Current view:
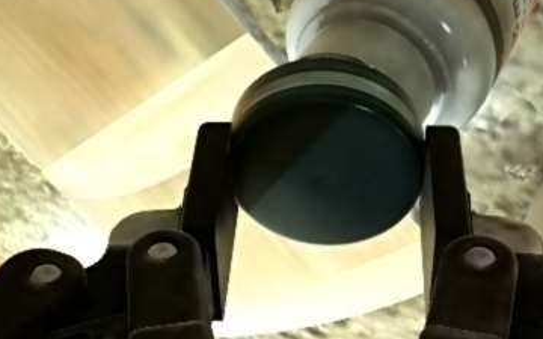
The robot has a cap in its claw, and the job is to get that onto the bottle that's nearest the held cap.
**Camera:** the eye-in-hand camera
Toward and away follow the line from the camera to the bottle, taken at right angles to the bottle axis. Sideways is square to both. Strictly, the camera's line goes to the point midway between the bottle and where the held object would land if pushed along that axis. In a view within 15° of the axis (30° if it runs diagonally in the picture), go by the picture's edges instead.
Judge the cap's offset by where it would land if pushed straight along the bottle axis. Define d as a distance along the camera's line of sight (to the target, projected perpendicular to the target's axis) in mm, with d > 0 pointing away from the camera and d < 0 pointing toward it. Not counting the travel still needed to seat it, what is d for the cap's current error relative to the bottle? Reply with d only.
-1.7
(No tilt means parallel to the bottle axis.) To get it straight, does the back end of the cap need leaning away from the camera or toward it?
Away from the camera
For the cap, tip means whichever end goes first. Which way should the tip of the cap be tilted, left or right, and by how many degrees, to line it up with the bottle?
Right, 18 degrees
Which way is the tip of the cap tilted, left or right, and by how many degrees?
Left, 18 degrees
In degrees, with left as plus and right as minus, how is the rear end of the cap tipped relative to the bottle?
-18°
